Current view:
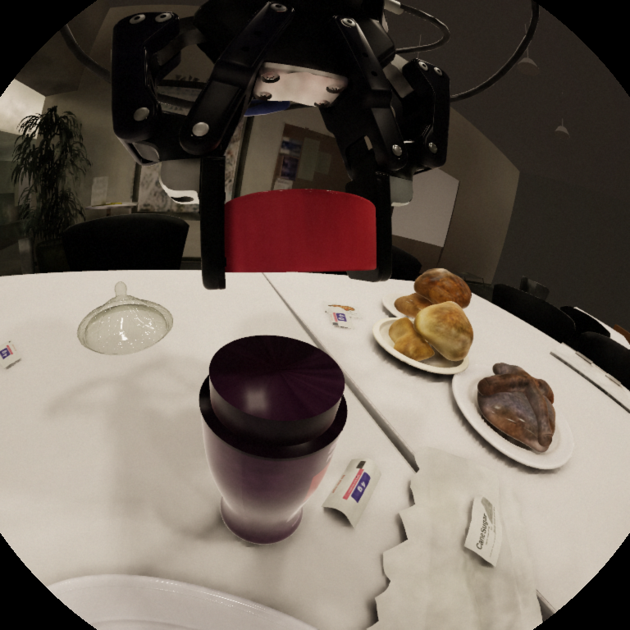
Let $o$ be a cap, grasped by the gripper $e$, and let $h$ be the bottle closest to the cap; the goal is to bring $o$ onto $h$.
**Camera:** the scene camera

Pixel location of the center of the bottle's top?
x=277, y=369
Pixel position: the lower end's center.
x=298, y=268
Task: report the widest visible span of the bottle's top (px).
138 px
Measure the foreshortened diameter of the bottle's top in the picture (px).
84 px
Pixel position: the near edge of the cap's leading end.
x=294, y=272
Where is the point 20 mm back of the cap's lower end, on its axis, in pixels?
x=298, y=207
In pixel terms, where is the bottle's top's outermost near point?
x=270, y=420
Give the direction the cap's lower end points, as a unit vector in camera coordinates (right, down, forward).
[0.01, 0.98, 0.21]
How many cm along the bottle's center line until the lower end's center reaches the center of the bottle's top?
2.76 cm
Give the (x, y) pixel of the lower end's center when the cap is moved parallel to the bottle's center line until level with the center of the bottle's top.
x=286, y=341
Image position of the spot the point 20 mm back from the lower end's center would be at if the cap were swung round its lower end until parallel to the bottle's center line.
x=309, y=207
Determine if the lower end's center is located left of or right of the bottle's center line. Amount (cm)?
Right, 0.14 cm
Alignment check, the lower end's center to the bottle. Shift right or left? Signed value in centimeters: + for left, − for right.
0.14
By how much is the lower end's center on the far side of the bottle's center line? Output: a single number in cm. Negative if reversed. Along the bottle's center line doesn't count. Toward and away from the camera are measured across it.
1.76
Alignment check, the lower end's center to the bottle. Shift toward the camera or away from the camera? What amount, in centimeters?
Toward, 1.76 cm
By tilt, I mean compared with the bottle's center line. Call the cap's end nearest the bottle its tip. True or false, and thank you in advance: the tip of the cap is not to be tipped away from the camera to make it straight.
False
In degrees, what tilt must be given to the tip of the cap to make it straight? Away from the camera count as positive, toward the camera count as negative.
+12°
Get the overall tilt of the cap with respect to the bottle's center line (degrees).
16°
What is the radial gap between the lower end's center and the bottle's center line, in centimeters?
1.76 cm
